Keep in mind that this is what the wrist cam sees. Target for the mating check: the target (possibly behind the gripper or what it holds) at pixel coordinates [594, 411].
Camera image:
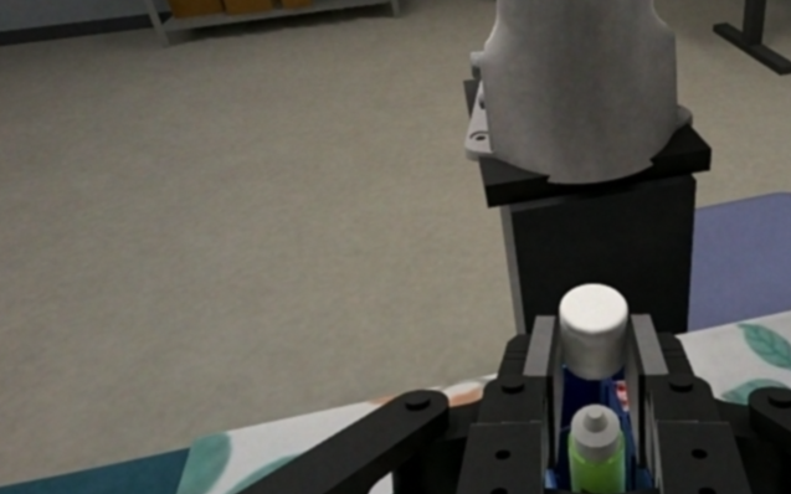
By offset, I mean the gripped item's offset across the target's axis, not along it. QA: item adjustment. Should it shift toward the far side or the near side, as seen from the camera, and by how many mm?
Far side, 3.7 mm
